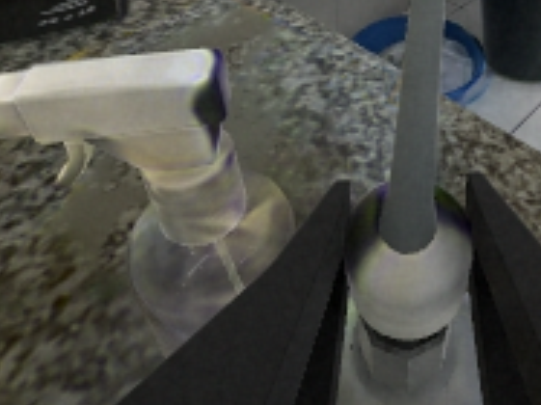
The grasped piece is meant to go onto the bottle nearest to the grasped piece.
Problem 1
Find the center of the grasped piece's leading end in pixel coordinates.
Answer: (408,273)
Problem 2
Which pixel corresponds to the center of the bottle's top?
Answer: (405,307)
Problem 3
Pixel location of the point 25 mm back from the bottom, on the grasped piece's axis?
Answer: (408,220)
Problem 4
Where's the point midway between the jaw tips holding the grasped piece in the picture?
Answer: (408,199)
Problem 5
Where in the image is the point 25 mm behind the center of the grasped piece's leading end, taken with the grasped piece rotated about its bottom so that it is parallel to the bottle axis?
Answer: (410,198)
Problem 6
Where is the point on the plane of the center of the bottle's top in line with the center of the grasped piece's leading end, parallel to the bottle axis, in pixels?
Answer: (407,283)
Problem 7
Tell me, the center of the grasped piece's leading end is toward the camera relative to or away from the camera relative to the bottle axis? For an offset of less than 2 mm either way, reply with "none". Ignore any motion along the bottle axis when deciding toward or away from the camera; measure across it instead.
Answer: away
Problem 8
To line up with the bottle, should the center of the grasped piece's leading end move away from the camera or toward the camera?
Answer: toward
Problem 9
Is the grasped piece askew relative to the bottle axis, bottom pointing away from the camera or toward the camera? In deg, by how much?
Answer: away, 10.1°
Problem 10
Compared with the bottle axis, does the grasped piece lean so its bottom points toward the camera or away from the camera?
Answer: away
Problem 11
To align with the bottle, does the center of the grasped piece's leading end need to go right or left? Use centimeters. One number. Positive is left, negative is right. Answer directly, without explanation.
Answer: 0.0
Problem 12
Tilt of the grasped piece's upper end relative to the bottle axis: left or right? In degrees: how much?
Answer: left, 0.6°
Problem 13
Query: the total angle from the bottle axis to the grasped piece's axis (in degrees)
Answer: 10.1°
